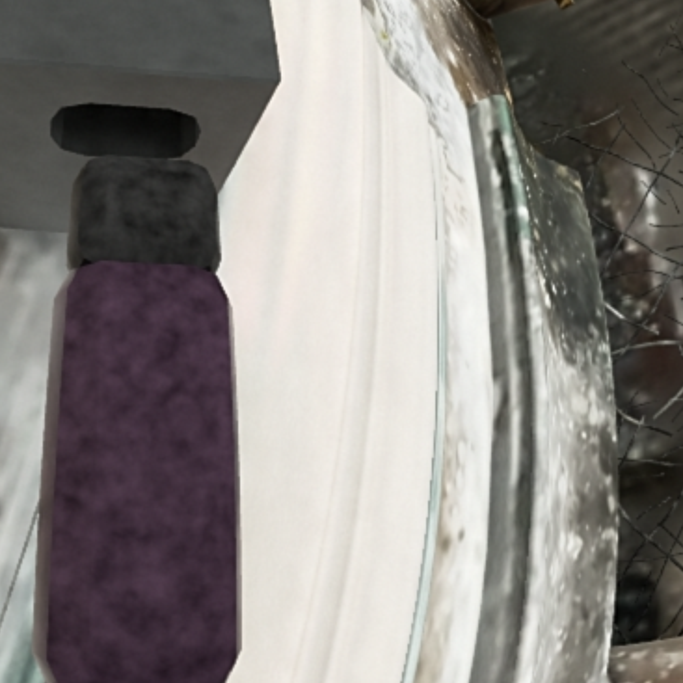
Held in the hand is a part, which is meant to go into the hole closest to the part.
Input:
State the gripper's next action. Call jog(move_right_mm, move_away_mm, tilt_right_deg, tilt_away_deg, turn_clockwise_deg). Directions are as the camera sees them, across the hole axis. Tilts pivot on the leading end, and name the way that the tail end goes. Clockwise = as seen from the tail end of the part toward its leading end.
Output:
jog(-2.8, 7.7, 0, 7, 0)
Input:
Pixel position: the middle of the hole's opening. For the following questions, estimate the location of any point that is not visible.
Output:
(124, 134)
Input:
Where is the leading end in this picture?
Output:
(144, 171)
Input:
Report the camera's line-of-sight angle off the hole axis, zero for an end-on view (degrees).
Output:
61°
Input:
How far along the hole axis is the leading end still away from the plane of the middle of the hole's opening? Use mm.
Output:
10 mm
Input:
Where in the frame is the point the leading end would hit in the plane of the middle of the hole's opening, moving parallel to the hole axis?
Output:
(145, 107)
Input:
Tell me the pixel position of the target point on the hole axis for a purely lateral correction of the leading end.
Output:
(122, 194)
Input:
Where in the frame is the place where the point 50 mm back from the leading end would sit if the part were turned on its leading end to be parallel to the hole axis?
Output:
(135, 578)
